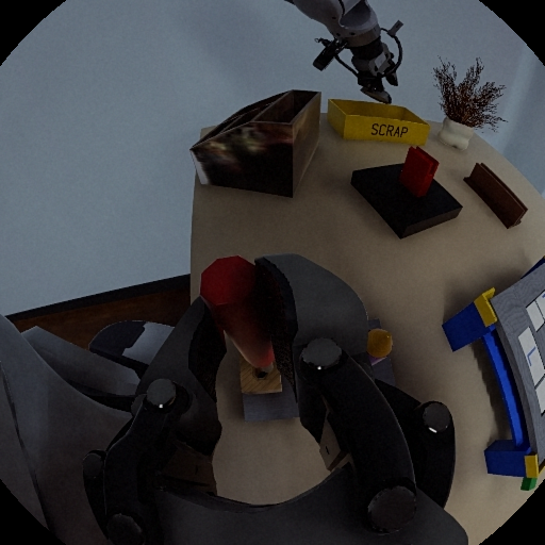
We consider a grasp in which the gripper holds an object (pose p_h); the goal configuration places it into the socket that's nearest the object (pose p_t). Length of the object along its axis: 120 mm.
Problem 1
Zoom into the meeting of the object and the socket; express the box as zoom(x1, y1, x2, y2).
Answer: zoom(230, 310, 340, 420)
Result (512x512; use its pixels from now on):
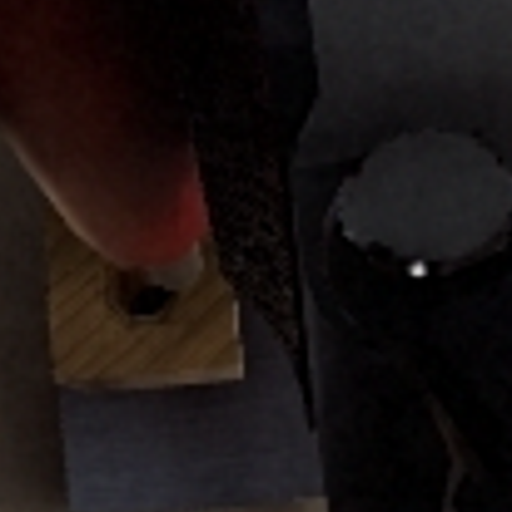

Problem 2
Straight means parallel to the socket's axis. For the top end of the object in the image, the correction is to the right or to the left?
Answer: right

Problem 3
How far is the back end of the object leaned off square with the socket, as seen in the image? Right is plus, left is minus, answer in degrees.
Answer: -1.6°

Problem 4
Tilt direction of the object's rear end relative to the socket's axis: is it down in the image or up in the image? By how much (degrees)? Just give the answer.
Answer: Up, 2.7°

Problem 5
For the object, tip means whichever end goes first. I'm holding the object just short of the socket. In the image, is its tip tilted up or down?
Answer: Down

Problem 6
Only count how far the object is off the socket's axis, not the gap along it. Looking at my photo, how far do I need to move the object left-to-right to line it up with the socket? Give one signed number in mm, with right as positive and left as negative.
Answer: -6.3 mm

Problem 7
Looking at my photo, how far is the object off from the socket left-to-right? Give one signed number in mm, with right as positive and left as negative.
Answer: +6.3 mm

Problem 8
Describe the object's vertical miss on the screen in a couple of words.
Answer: Too far up
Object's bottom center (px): (176, 265)
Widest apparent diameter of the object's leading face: 53 px
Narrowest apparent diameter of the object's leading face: 49 px
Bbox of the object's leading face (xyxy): [150, 241, 202, 290]
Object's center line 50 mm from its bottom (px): (133, 178)
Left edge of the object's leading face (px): (150, 266)
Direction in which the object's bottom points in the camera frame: [0.08, 0.58, 0.81]

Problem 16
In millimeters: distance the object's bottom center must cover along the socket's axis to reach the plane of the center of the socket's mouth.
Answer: Hard to tell from nearly end-on: probably 0 to 12 mm. A look from the side would help.
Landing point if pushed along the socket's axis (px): (177, 267)
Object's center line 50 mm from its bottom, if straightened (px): (145, 196)
